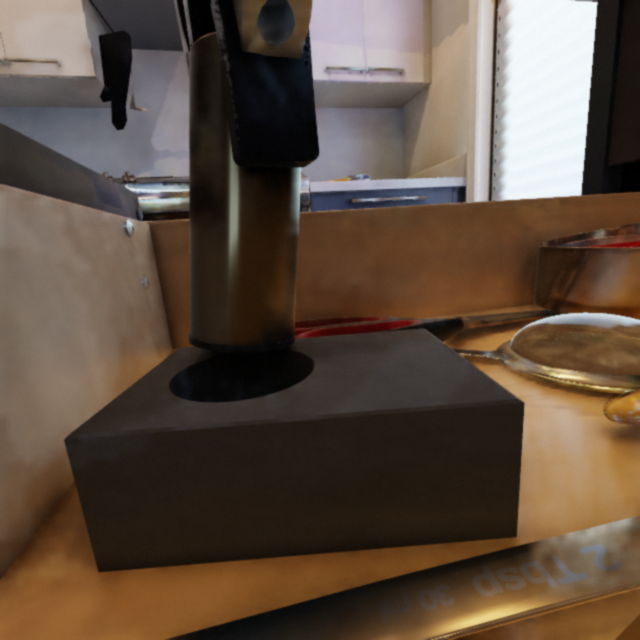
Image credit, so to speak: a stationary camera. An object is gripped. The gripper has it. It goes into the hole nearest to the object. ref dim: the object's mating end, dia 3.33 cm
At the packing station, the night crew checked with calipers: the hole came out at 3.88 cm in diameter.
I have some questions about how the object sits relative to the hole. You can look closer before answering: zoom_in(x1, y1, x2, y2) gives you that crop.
zoom_in(50, 130, 420, 500)
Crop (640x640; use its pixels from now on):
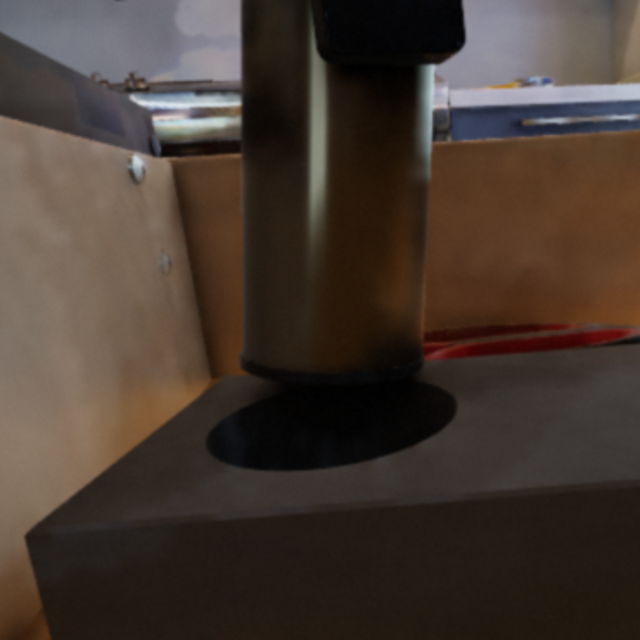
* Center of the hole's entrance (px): (336, 416)
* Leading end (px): (334, 363)
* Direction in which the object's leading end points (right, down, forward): [-0.05, 0.99, 0.15]
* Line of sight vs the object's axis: 78 deg
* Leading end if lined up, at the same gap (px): (333, 390)
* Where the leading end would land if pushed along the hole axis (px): (337, 384)
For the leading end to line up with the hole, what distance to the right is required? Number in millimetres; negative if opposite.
-0.8
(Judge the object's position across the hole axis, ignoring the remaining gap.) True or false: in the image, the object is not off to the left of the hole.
True
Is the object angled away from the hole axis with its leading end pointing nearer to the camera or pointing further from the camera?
Nearer
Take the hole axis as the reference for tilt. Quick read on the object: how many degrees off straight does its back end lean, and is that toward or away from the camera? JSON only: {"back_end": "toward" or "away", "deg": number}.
{"back_end": "away", "deg": 2}
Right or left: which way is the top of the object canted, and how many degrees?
Right, 8 degrees
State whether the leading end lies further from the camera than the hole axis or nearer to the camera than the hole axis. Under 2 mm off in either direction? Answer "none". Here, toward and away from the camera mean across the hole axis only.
Further
